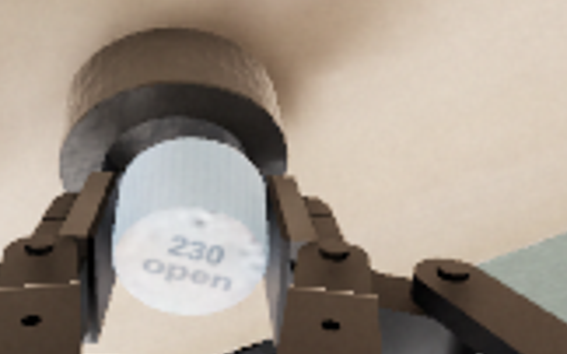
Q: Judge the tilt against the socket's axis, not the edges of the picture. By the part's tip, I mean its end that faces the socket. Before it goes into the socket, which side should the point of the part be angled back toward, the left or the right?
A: It should be angled back toward the left.
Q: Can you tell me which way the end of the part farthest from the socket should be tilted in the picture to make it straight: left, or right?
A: Right
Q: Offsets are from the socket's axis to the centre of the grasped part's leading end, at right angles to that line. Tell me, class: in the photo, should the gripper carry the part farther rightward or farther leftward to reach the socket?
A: It should carry it farther leftward.
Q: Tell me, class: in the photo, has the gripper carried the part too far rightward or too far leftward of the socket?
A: It has carried it too far rightward.
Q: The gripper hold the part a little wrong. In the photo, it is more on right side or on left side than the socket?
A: Right side
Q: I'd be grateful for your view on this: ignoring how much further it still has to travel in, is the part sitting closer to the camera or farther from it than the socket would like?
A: closer
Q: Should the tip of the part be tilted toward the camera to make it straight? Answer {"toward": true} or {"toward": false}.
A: {"toward": true}
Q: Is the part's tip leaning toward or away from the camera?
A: It's leaning away from the camera.
